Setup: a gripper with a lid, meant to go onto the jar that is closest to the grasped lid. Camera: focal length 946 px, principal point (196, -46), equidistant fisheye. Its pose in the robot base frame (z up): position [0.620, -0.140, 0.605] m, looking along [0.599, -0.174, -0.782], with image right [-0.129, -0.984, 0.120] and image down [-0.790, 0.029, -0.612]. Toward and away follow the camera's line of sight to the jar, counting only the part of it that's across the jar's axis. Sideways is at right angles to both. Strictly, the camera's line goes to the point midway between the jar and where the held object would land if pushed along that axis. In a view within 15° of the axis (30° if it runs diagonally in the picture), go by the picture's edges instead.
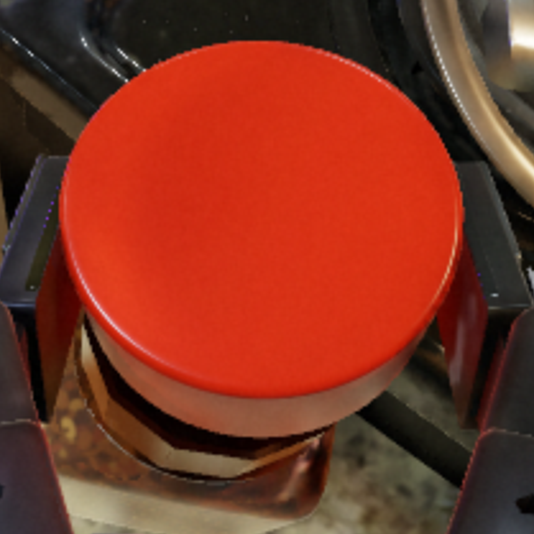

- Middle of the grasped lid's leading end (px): (258, 275)
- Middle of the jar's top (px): (235, 313)
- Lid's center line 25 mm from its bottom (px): (261, 213)
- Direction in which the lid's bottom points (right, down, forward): [0.04, 0.63, 0.77]
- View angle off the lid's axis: 19.8°
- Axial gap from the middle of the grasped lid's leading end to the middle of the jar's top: 6.5 mm
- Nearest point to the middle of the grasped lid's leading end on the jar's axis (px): (241, 302)
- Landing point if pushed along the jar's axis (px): (251, 287)
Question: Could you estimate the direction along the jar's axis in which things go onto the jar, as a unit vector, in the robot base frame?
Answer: [0.00, 0.00, -1.00]
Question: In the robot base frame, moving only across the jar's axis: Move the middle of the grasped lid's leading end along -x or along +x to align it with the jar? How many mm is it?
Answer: -x, 4.3 mm
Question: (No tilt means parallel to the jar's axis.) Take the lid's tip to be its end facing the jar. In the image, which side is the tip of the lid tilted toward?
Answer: Right
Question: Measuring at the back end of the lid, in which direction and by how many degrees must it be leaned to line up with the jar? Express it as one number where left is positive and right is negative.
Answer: -8.5°
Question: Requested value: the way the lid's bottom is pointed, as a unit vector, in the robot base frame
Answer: [-0.04, -0.15, -0.99]
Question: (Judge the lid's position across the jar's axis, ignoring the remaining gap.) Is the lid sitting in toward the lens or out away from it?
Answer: out
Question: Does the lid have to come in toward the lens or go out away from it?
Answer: in
